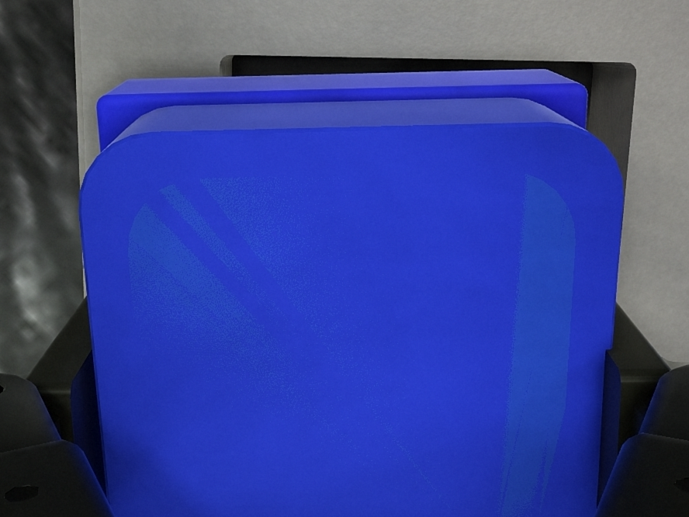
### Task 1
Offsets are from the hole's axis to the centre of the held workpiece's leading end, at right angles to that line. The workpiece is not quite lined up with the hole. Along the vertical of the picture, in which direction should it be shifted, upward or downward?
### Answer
Upward
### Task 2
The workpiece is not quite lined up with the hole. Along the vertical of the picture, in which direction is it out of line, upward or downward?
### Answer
Downward
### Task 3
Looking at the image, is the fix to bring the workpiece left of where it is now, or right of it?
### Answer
The fix is to bring it right.
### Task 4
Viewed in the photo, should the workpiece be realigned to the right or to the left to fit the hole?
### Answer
Right
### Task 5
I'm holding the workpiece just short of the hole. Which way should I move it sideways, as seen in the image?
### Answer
Right.
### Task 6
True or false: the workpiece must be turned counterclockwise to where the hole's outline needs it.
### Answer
False
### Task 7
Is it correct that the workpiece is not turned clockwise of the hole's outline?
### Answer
Yes
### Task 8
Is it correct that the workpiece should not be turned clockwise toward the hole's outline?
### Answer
No
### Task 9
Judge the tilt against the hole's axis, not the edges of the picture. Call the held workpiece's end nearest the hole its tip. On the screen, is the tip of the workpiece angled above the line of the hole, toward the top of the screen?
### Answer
Yes
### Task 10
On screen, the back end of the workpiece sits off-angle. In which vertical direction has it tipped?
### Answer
Down
